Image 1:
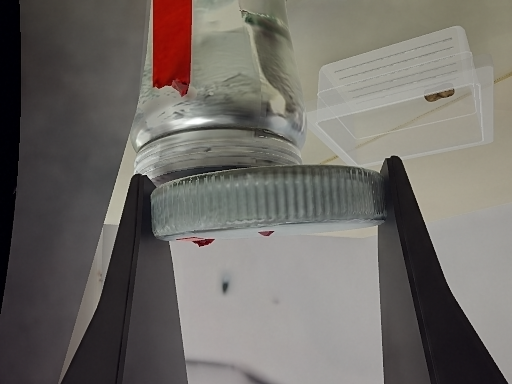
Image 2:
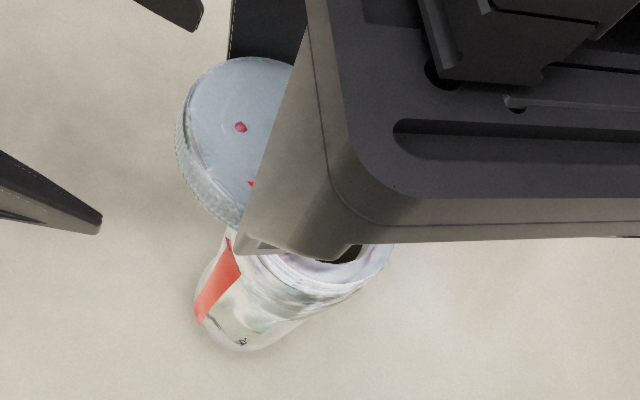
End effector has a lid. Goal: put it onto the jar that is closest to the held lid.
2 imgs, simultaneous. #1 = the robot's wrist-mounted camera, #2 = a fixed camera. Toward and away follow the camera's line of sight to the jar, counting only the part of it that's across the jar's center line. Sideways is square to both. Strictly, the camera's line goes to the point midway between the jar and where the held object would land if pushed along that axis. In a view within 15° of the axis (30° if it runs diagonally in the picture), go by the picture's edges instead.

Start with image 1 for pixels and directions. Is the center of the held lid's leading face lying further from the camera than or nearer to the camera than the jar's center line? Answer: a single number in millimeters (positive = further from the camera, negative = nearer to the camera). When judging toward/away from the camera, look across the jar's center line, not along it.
-20

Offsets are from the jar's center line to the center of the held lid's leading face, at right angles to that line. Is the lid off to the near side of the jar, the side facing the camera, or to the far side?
near

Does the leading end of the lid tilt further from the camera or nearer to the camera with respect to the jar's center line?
nearer

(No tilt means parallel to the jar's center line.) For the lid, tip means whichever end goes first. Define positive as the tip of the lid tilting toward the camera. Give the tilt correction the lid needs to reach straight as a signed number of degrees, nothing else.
-7

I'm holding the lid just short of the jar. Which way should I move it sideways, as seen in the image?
Left.

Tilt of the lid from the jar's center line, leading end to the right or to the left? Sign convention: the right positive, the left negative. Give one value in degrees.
-1
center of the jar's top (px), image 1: x=220, y=191
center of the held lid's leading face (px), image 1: x=266, y=187
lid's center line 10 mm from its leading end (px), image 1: x=269, y=230
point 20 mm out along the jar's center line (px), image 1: x=223, y=264
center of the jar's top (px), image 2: x=330, y=210
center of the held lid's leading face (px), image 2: x=269, y=155
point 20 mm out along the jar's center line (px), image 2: x=359, y=178
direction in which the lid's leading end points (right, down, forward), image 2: [-0.47, 0.41, 0.78]
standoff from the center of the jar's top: 5 mm
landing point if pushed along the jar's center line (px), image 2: x=265, y=163
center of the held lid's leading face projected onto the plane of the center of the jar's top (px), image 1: x=265, y=167
